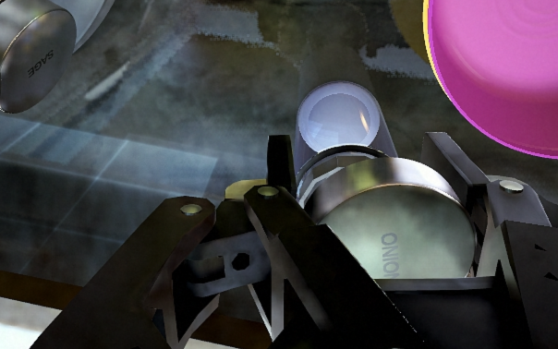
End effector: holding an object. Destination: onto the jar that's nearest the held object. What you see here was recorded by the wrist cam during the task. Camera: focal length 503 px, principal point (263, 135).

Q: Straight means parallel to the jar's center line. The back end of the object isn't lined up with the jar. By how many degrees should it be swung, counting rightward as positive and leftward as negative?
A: -6°
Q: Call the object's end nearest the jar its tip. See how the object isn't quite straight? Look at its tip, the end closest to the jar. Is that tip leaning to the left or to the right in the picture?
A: Left
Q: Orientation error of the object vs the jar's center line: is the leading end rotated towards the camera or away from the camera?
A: towards
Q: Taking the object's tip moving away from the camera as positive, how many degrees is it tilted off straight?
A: -3°
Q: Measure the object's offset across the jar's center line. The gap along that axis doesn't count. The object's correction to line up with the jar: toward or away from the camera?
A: Away
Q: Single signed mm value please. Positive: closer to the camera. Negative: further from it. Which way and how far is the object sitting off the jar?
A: 17
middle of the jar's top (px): (351, 213)
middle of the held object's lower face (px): (378, 227)
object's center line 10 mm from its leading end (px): (387, 251)
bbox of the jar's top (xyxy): [298, 166, 405, 257]
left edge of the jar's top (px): (298, 221)
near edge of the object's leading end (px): (368, 158)
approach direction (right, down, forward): [0.09, -0.40, 0.91]
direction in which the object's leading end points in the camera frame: [-0.02, -0.43, 0.90]
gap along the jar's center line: 35 mm
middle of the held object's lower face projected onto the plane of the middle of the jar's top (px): (365, 168)
